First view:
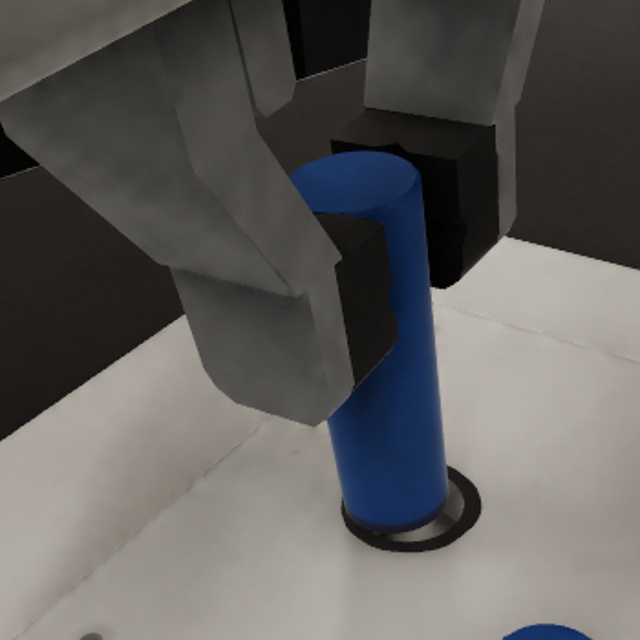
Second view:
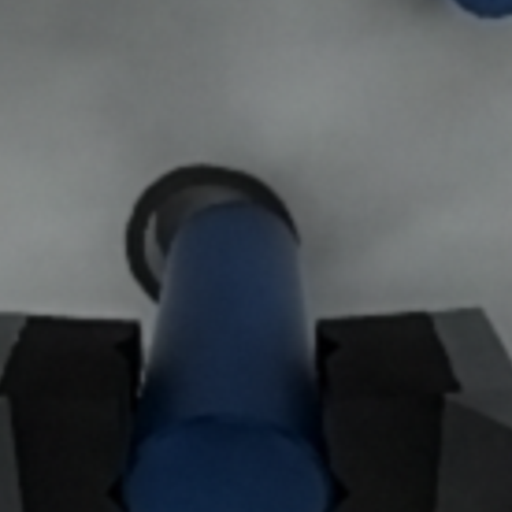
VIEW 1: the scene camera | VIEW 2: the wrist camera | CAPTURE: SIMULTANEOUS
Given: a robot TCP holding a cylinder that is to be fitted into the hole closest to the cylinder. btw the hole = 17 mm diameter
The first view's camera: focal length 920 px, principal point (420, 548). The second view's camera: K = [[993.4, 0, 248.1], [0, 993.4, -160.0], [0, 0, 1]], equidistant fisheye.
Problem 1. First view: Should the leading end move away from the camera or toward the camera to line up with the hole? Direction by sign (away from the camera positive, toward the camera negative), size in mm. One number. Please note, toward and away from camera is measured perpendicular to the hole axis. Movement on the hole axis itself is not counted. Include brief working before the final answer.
The first view: leading end at (396, 498), hole at (409, 503)
The second view: leading end at (234, 260), hole at (212, 248)
Let g be the gap along the axis, d the offset away from the first view's camera, and s the offset to the right in the first view
s ≈ -2.0 mm
In the first view it looks 0.9 mm out along the axis: 0.74 g + 0.67 d + 0.01 s = 0.9
In the second view it looks 3.1 mm across the axis (right is positive): -0.65 d - 0.76 s = 3.1
Solving: g = 3.4 mm, d = -2.4 mm
Final answer: 2.4
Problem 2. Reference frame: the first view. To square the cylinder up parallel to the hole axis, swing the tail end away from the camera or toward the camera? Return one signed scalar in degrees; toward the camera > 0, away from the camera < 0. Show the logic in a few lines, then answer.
If it were straight, the cylinder would be seen about 48° from end-on
It's seen about 46° from end-on
Its tail end leans 48 - 46 = 2° toward the camera, so its leading end points away from the camera
Final answer: -2
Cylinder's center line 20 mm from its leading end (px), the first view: (382, 393)
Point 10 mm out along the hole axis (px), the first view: (407, 454)
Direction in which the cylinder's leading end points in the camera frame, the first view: [0.08, 0.67, 0.73]
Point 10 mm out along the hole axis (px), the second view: (203, 276)
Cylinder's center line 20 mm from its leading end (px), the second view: (232, 331)
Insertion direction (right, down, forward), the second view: [0.07, 0.07, 1.00]
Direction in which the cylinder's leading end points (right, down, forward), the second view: [0.00, 0.04, 1.00]
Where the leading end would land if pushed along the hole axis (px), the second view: (236, 251)
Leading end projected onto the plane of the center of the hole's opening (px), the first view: (397, 514)
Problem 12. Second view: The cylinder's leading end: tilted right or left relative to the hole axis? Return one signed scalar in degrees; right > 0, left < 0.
-4
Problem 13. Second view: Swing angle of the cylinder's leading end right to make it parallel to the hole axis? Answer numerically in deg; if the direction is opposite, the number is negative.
4
